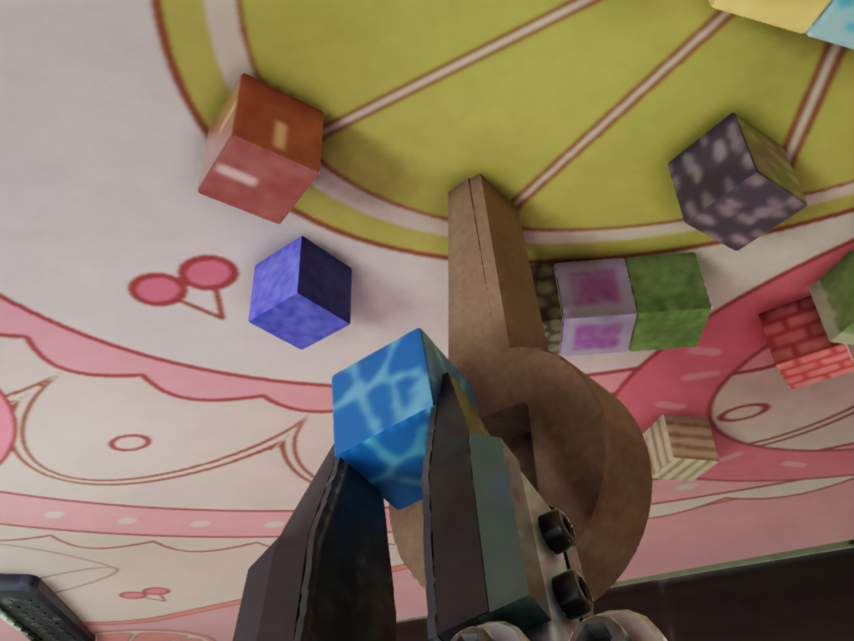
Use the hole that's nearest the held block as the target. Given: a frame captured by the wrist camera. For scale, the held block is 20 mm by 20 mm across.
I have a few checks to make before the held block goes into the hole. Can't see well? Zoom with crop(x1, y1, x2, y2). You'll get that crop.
crop(290, 300, 560, 570)
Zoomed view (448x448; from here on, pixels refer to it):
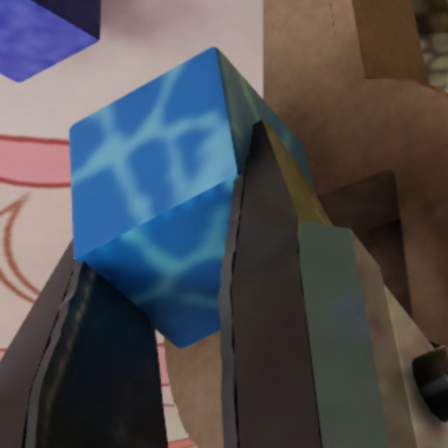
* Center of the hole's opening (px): (326, 277)
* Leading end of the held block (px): (245, 245)
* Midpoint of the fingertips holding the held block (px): (193, 178)
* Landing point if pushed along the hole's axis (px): (304, 275)
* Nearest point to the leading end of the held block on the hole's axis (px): (267, 248)
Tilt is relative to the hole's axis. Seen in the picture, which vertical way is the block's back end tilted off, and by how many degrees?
Up, 13.1°
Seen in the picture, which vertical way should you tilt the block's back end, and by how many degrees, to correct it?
Down, 13.1°
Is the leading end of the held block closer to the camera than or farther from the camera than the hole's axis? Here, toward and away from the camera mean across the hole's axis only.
Farther
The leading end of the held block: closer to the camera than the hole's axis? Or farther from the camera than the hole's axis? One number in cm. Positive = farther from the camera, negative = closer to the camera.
0.3
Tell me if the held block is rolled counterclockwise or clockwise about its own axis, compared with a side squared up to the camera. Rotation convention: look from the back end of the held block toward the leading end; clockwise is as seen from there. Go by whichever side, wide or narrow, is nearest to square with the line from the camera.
Clockwise
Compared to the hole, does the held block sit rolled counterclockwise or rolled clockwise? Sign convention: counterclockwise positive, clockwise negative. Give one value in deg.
13.3
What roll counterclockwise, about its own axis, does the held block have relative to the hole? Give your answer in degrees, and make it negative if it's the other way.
13.3
